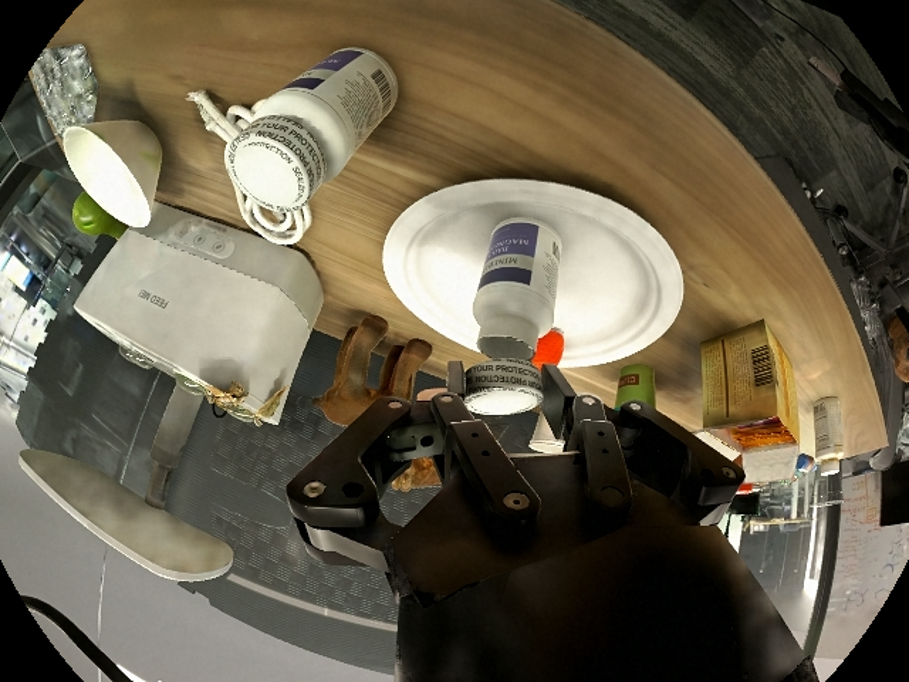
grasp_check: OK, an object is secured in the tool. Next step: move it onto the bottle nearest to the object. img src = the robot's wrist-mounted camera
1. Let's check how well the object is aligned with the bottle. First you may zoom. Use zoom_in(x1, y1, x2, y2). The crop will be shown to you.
zoom_in(440, 270, 590, 420)
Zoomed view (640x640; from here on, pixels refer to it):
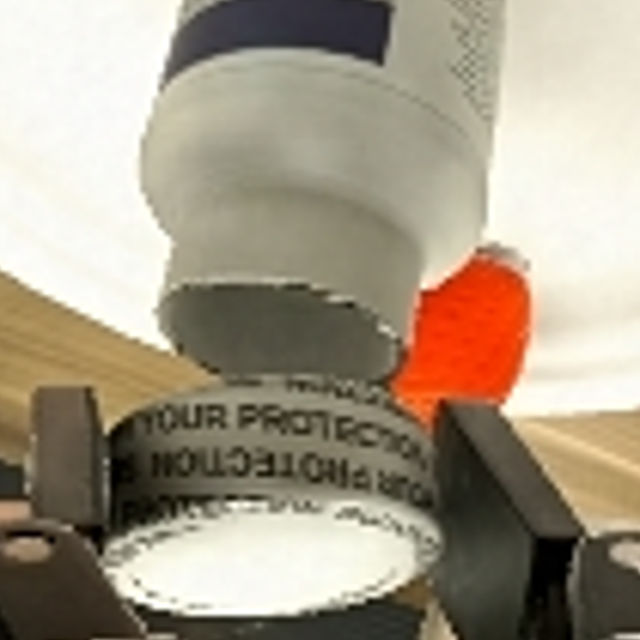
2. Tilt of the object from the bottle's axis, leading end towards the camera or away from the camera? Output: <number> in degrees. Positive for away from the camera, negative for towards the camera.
3
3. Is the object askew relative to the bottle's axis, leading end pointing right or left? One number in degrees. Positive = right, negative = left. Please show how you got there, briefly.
Leading end at (261, 444)
10 mm back along its center line: (266, 524)
If it were straight, that would be at (243, 523)
The difference has a component of 22.6 px right
At about 8.76 px/mm, that's 22.6 / 8.76 = 2.6 mm
Its rear end leans asin(2.6 / 10) = 15° that way, so its leading end points left
So: -15
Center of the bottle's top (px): (280, 341)
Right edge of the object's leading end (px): (424, 440)
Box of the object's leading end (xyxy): [94, 369, 426, 506]
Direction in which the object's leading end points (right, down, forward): [0.00, -0.87, 0.50]
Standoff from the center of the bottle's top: 15.5 mm
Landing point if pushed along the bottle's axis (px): (286, 328)
